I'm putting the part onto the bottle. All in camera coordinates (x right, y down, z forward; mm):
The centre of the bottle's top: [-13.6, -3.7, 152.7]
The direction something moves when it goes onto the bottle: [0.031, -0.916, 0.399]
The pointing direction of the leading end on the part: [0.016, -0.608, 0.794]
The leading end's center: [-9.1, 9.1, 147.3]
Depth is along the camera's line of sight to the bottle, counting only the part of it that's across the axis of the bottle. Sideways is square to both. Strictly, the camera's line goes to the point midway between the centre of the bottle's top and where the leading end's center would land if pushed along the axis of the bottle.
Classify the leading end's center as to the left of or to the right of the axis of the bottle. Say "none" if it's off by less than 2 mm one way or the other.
Right
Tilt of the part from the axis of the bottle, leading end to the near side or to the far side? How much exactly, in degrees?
29° to the far side
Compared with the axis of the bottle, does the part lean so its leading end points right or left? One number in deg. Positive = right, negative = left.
2
